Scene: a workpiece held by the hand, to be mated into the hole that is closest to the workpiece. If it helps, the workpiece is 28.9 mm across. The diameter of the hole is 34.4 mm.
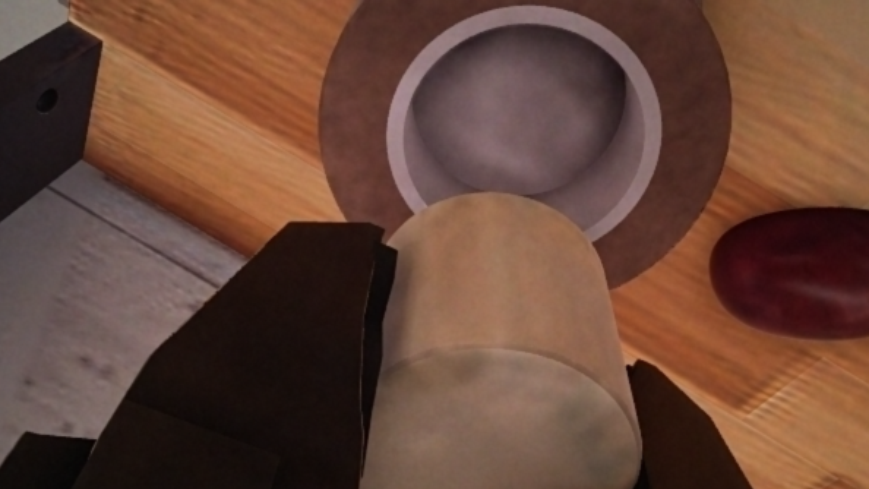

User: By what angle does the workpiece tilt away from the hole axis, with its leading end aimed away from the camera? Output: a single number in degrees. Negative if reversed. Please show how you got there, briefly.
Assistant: If it were straight, the workpiece would be seen about 34° from end-on
It's seen about 33° from end-on
Its rear end leans 34 - 33 = 1° toward the camera, so its leading end points away from the camera
Answer: 1
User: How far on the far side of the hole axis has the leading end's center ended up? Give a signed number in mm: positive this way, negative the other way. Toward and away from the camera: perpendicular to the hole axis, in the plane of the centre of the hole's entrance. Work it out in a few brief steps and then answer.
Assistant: Leading end at (488, 293), hole at (523, 144)
Gap along the axis ≈ 23.9 mm
Pushed straight in, it lands at (486, 204)
Its miss has a component of 57.4 px away from the camera
Scale that way ≈ 6.2 px/mm
Offset = 57.4 / 6.2 = 9.3 mm
Answer: 9.3
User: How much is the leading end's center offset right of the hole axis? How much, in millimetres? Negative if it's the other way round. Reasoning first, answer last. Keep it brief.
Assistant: Leading end at (488, 293), hole at (523, 144)
Gap along the axis ≈ 23.9 mm
Pushed straight in, it lands at (486, 204)
Its miss has a component of 40.0 px left
Scale that way ≈ 6.85 px/mm
Offset = 40.0 / 6.85 = 5.8 mm
Answer: -5.8
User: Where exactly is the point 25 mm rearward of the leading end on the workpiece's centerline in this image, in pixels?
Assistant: (488, 433)
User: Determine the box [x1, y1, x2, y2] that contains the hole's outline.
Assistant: [403, 23, 644, 248]
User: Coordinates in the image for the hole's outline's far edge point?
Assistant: (528, 247)
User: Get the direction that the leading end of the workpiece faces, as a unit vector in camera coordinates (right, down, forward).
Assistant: [0.03, -0.52, 0.85]
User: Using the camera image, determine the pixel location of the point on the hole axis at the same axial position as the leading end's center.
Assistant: (532, 225)
